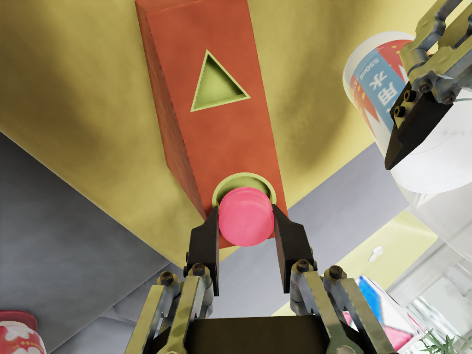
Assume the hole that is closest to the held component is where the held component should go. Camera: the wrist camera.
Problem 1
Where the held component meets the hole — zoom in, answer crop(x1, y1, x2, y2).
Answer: crop(200, 170, 300, 270)
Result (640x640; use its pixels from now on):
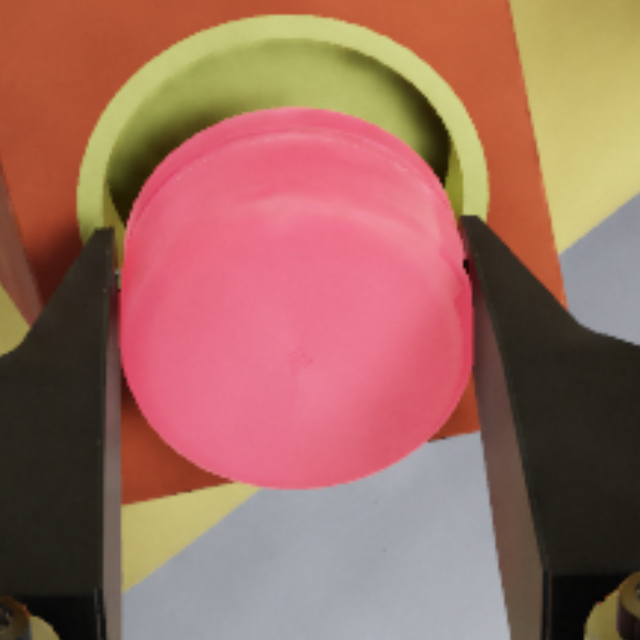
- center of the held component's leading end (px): (290, 250)
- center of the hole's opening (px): (283, 204)
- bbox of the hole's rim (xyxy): [101, 37, 464, 360]
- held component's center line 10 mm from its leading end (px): (296, 309)
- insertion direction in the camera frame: [-0.03, -0.40, 0.92]
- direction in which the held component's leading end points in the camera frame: [-0.03, -0.46, 0.89]
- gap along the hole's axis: 5.3 mm
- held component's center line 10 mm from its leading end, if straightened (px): (297, 303)
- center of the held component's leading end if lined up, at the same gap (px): (286, 230)
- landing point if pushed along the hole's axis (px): (287, 223)
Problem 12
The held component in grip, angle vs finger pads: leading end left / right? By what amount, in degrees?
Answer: 1° left
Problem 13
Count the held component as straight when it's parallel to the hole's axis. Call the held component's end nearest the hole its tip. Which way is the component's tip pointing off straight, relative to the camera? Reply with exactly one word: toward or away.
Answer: toward
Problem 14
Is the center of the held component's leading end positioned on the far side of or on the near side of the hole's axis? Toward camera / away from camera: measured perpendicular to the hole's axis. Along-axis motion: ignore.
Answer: far side
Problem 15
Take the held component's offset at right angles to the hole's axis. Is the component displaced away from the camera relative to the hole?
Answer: Yes
